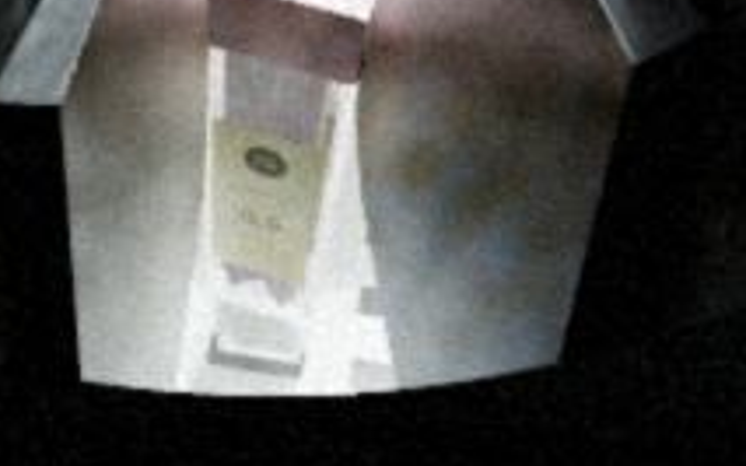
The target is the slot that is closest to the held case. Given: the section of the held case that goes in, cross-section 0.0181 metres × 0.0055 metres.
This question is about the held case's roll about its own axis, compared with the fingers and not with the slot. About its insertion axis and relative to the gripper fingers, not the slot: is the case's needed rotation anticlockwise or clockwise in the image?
anticlockwise
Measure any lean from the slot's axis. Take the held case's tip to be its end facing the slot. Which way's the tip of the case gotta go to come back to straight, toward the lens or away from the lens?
Away
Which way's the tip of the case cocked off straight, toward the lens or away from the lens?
Toward
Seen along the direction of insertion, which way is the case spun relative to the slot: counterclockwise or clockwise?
It's spun clockwise.
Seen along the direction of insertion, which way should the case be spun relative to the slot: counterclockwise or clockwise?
It should be spun counterclockwise.
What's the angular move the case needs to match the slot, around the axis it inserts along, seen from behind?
9 degrees counterclockwise
